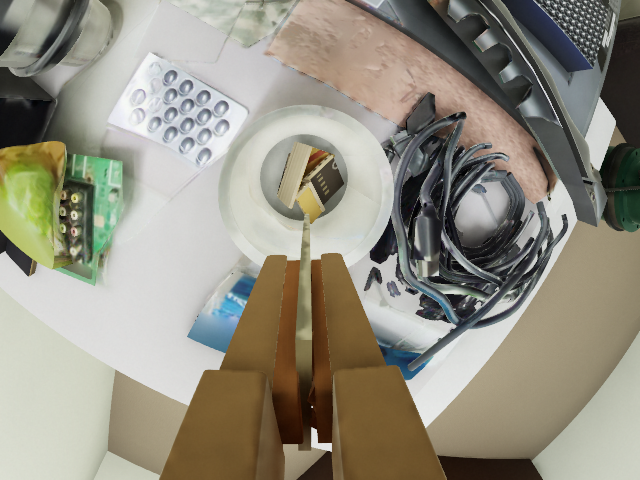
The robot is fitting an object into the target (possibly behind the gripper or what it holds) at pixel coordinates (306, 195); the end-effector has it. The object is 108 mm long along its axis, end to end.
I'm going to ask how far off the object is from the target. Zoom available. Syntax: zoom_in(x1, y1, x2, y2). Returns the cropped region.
zoom_in(150, 60, 470, 380)
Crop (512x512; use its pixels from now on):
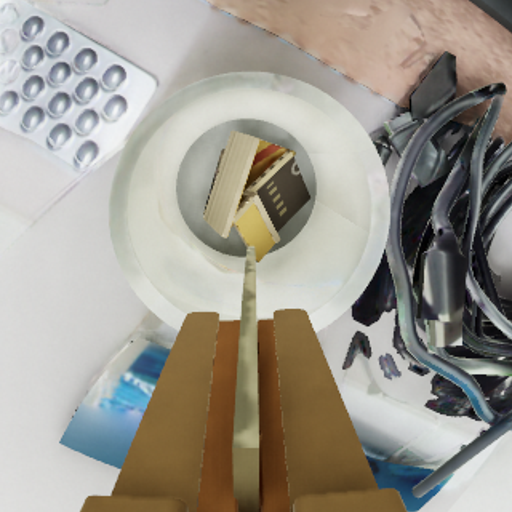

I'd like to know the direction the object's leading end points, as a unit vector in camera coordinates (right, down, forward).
[-0.04, -0.28, 0.96]

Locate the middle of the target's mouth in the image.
[250, 216]

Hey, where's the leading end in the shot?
[251, 247]

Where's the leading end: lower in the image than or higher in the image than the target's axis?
Lower

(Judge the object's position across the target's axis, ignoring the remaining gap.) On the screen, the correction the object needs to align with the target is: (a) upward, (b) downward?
(a) upward

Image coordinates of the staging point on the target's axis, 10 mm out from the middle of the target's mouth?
[250, 222]

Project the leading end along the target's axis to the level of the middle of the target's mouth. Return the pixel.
[251, 245]

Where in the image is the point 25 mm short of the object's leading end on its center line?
[250, 269]

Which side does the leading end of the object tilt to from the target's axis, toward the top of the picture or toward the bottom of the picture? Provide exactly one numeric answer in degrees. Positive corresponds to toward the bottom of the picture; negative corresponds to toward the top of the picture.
1

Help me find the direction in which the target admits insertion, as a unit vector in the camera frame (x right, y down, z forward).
[-0.06, -0.30, 0.95]
